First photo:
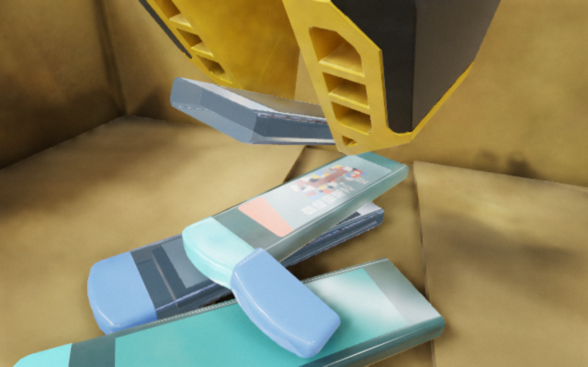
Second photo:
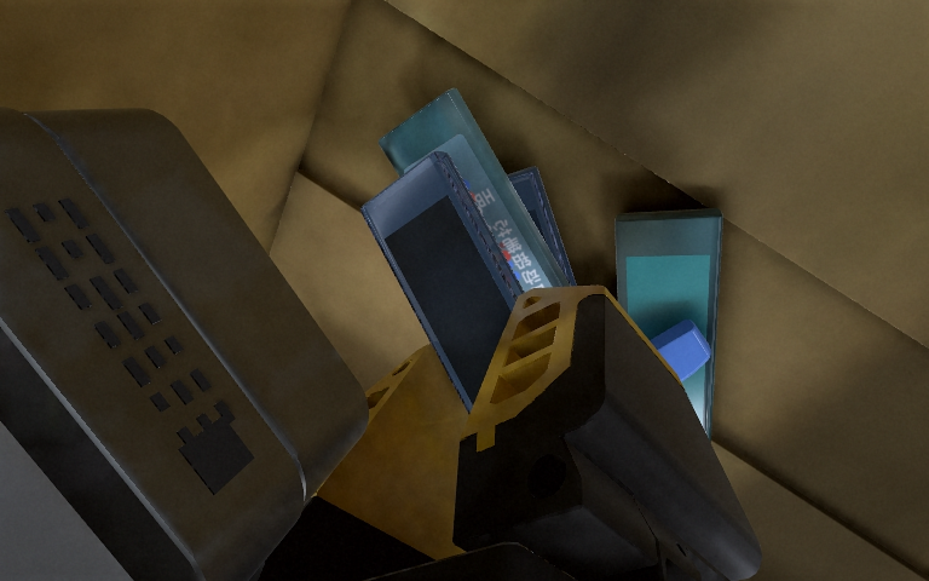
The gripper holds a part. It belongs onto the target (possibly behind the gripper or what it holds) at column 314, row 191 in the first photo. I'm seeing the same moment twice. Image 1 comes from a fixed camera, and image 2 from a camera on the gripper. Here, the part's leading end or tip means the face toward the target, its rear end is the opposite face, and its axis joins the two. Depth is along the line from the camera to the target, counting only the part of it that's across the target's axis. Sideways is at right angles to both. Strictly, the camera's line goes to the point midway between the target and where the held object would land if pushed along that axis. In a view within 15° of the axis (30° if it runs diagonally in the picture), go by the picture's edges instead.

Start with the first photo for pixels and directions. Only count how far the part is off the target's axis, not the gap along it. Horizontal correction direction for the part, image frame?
right
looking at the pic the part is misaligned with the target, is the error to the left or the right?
to the left
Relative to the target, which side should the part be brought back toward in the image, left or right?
Right
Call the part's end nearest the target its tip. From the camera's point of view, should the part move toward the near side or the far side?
Toward the far side.
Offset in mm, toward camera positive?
5.4 mm
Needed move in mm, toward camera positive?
-5.4 mm
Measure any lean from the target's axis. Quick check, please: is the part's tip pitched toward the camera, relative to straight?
Yes
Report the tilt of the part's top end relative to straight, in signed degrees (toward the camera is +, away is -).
-12°
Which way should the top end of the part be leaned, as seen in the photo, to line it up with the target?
Left
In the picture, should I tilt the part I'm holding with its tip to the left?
No
